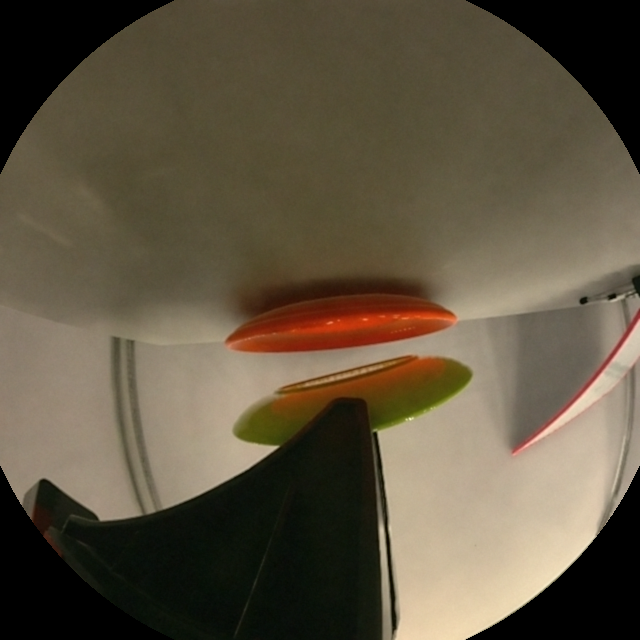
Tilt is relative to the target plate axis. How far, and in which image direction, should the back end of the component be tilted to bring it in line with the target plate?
8° to the left
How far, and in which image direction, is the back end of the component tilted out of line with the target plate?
8° to the right
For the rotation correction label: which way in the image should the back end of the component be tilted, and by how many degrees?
Left, 8°
